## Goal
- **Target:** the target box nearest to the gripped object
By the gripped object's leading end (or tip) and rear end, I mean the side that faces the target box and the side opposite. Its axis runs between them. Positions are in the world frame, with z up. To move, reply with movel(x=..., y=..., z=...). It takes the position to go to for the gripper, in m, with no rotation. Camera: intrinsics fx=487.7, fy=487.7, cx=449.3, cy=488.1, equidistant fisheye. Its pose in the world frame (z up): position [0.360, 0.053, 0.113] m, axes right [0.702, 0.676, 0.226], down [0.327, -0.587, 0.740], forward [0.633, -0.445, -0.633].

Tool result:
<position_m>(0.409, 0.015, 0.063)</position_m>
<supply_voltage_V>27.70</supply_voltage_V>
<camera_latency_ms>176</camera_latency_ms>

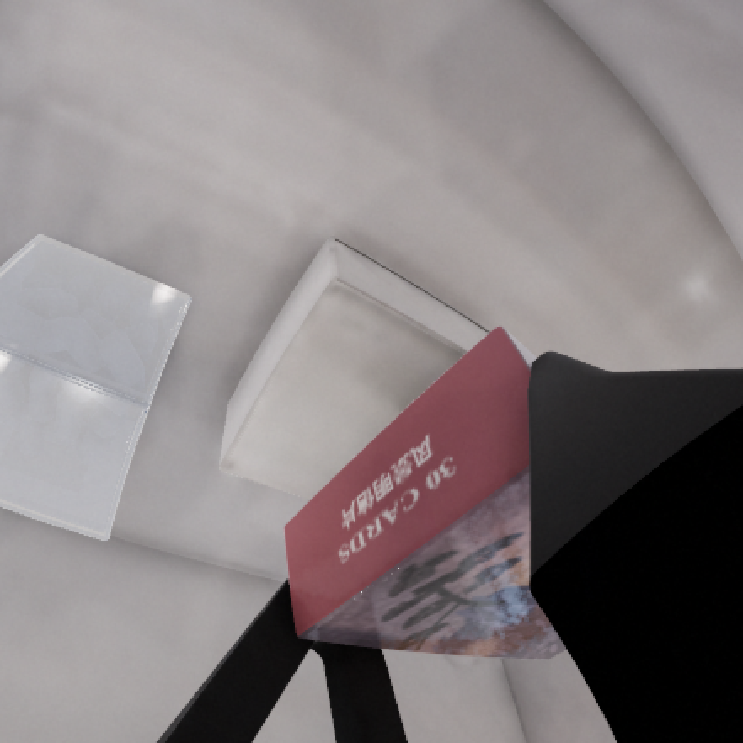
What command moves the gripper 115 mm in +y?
movel(x=0.409, y=0.130, z=0.063)
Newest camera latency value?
176 ms
